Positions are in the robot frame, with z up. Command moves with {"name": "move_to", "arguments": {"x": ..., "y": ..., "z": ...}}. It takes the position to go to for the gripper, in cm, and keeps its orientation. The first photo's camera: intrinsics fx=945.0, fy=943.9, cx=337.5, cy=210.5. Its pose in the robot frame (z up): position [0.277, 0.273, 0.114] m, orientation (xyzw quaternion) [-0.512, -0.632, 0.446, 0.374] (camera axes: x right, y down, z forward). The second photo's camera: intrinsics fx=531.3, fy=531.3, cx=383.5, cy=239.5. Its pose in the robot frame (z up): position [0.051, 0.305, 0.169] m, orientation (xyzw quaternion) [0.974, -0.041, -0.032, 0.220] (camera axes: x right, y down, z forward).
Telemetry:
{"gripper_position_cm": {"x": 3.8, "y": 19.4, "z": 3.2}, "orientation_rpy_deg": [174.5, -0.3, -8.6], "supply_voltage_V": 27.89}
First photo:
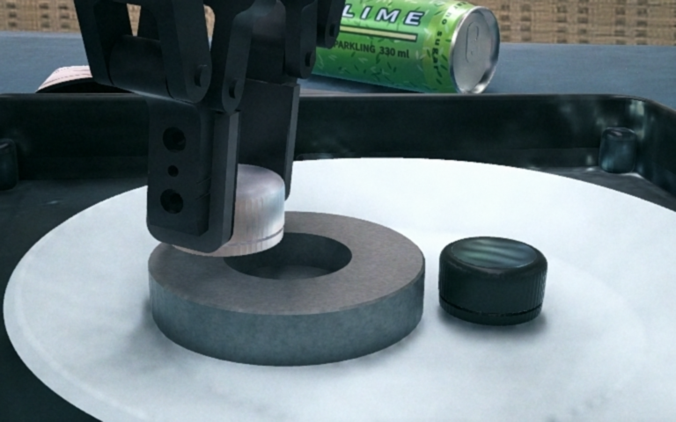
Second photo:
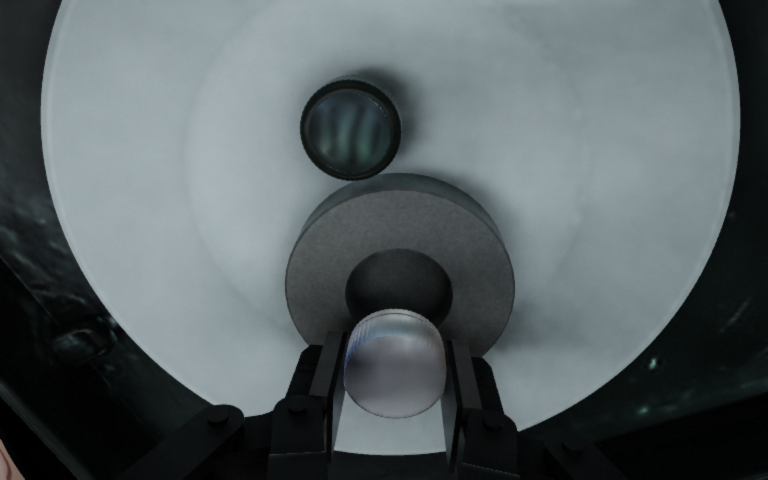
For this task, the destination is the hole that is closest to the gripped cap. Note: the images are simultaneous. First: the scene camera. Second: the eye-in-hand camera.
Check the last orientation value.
[174.5, -0.3, -8.6]

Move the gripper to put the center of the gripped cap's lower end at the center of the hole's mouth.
{"name": "move_to", "arguments": {"x": 4.1, "y": 21.3, "z": 2.9}}
